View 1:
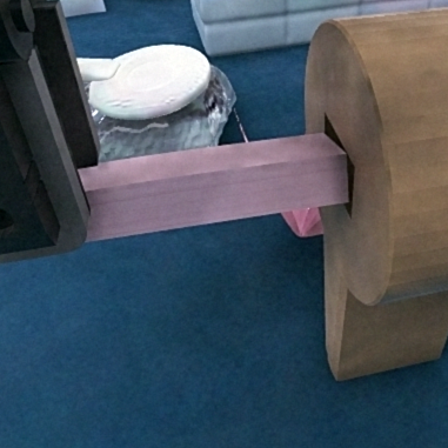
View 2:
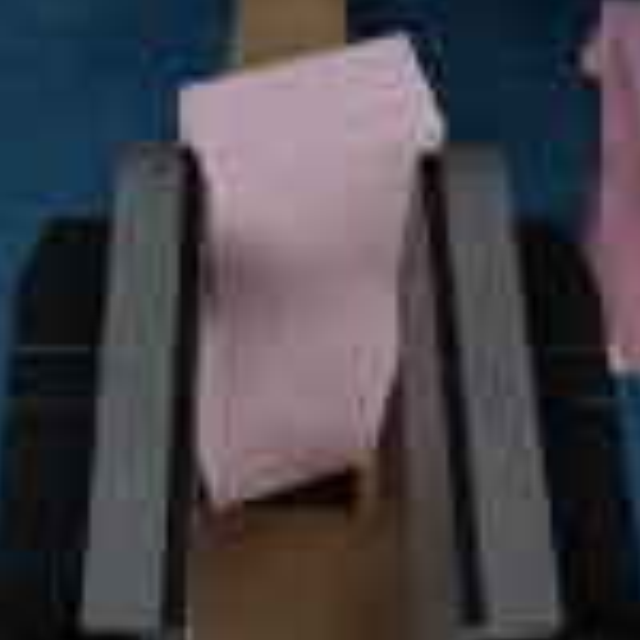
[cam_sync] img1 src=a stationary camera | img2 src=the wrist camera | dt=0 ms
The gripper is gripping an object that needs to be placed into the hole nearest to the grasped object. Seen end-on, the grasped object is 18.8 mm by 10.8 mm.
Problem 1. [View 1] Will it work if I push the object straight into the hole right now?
No. Roll the object 19° clockwise, as seen from its rear end. Then slide it straight in.
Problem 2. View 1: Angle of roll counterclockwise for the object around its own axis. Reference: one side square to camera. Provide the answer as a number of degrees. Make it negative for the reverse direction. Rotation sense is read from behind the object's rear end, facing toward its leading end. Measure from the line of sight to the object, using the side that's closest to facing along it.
-19
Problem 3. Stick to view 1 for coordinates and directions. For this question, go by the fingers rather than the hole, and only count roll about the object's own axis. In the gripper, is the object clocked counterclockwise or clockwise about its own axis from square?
Counterclockwise
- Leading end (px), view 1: (335, 165)
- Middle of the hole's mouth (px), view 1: (337, 164)
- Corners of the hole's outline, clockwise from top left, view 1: (324, 111), (354, 167), (351, 220), (323, 161)
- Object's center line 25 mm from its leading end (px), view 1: (225, 180)
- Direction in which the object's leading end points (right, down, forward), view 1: [0.98, -0.13, 0.17]
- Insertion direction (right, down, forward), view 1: [0.97, -0.15, 0.17]
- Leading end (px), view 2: (279, 439)
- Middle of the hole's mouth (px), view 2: (279, 444)
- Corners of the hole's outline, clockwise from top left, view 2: (186, 381), (374, 386), (375, 509), (178, 505)
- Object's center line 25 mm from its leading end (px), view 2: (288, 359)
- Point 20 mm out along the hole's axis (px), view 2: (284, 379)
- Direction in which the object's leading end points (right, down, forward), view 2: [-0.07, 0.59, 0.80]
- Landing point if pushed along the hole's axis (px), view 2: (279, 441)
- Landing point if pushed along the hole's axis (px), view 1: (337, 164)
